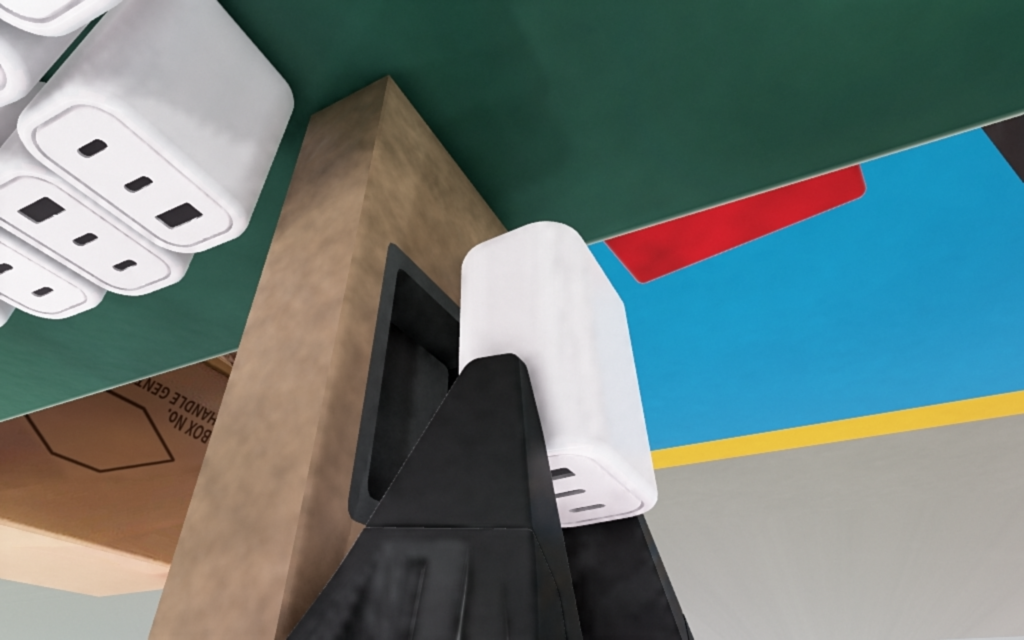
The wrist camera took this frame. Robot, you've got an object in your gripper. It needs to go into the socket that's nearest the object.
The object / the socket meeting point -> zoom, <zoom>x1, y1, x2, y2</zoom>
<zoom>260, 40, 770, 550</zoom>
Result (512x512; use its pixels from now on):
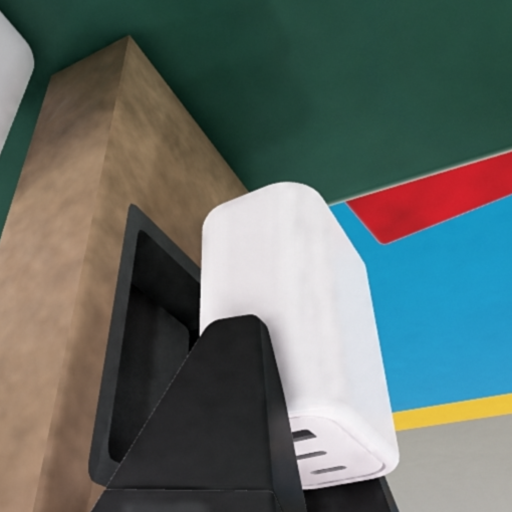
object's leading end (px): (237, 356)
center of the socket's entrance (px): (186, 370)
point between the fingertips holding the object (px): (300, 374)
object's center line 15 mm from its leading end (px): (296, 339)
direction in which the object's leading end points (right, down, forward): [-0.88, 0.30, 0.37]

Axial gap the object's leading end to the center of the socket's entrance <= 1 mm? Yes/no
no
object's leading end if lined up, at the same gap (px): (241, 357)
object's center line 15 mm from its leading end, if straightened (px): (297, 342)
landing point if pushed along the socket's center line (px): (181, 370)

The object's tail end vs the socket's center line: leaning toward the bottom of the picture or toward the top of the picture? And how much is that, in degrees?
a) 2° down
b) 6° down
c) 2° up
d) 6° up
c

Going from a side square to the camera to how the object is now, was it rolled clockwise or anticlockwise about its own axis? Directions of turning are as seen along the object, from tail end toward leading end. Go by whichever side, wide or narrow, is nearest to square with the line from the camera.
clockwise

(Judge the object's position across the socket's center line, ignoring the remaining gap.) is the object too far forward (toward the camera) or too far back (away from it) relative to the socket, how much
too far forward, 2.3 mm

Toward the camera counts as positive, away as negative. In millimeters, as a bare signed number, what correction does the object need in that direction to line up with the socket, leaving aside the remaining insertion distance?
-2.3
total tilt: 2°
